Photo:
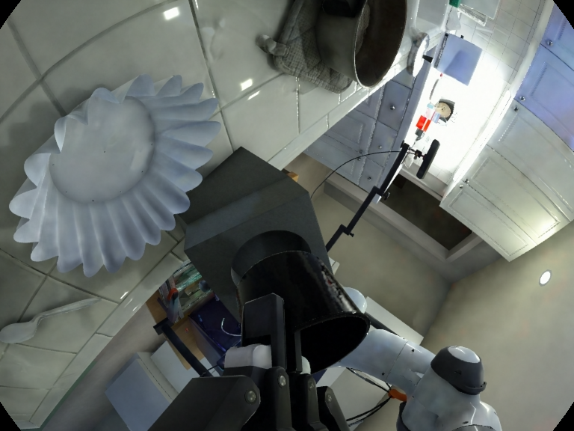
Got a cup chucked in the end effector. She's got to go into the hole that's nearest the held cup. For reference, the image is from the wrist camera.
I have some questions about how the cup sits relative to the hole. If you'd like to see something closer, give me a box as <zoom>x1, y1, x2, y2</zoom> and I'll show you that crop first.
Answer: <zoom>140, 150, 380, 390</zoom>
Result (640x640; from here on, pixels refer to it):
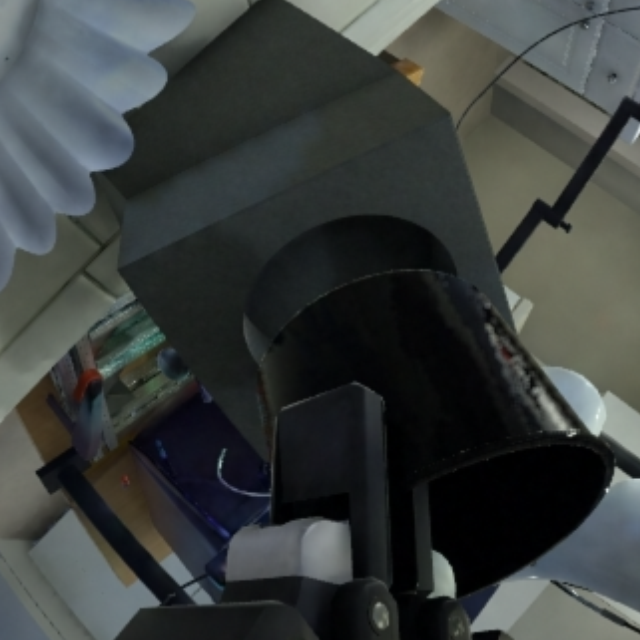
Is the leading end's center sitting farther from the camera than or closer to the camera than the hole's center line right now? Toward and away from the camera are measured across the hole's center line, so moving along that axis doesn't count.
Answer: Closer
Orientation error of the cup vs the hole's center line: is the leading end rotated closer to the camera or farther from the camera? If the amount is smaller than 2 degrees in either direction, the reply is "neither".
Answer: Closer
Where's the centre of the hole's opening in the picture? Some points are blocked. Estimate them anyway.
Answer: (355, 314)
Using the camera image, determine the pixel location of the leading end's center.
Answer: (379, 363)
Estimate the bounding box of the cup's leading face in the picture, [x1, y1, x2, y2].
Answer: [258, 266, 489, 439]
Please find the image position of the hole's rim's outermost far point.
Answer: (387, 383)
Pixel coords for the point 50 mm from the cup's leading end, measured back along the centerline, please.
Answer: (446, 509)
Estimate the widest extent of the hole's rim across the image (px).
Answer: 223 px
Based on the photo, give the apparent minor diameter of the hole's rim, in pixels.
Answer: 172 px
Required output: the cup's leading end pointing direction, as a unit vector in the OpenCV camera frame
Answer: [-0.32, -0.48, 0.81]
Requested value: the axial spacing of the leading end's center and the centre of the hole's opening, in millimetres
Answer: 34 mm
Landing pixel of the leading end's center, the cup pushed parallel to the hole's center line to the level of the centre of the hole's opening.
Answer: (348, 296)
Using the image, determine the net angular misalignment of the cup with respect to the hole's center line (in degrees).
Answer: 5 degrees
